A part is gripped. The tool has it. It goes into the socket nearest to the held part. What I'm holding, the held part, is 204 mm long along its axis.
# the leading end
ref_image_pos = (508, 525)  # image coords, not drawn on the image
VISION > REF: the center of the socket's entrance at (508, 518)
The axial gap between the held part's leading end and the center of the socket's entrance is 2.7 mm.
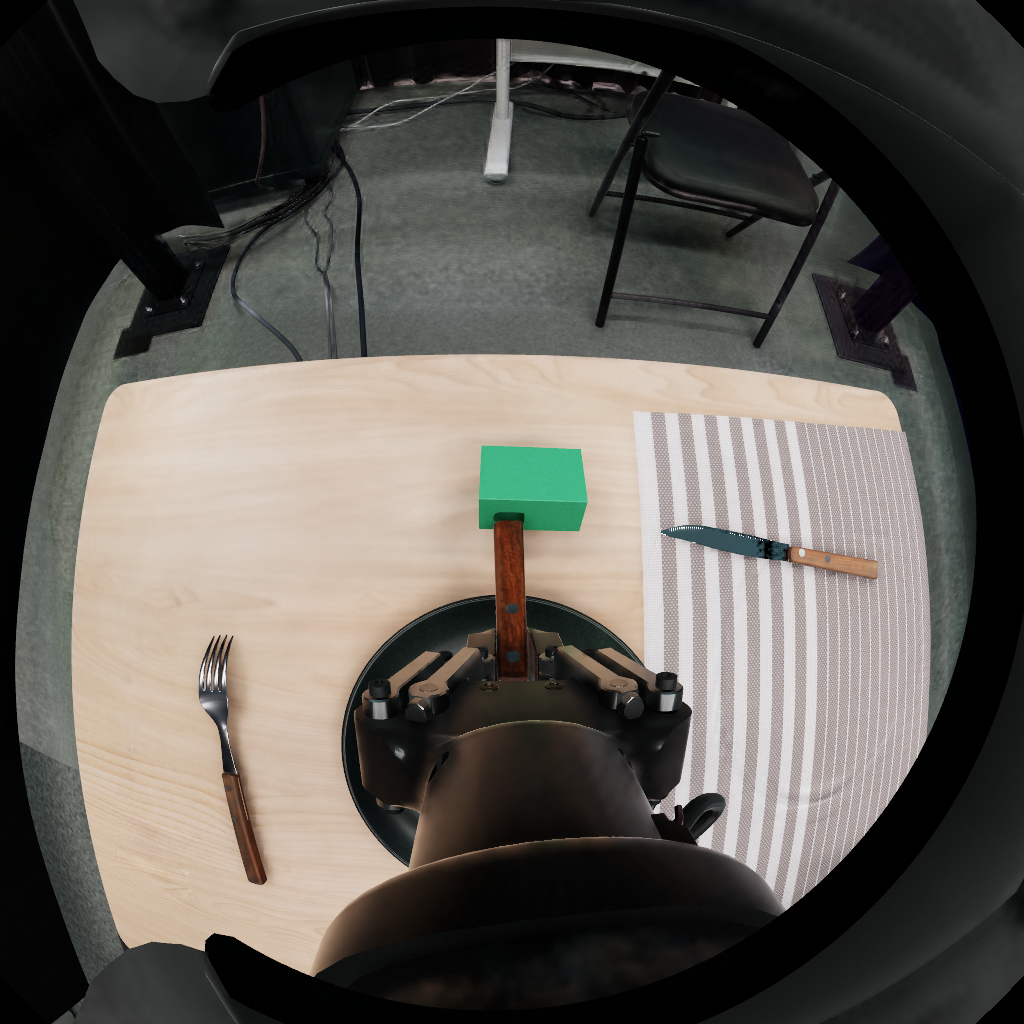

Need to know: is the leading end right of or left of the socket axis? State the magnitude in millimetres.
Left, 0.4 mm

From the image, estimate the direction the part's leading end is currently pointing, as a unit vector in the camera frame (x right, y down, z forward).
[-0.03, -0.70, 0.72]

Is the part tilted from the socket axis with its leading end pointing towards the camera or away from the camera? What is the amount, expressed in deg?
Away, 8.8°

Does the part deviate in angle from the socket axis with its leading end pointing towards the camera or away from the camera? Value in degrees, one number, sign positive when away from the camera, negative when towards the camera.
+8.8

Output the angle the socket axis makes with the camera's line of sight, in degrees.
53.7°

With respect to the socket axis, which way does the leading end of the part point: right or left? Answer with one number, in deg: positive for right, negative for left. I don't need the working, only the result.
-1.3

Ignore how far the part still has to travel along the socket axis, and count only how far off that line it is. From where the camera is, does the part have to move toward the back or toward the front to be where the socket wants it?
front

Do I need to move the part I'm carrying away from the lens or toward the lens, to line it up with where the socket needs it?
I need to move it toward the lens.
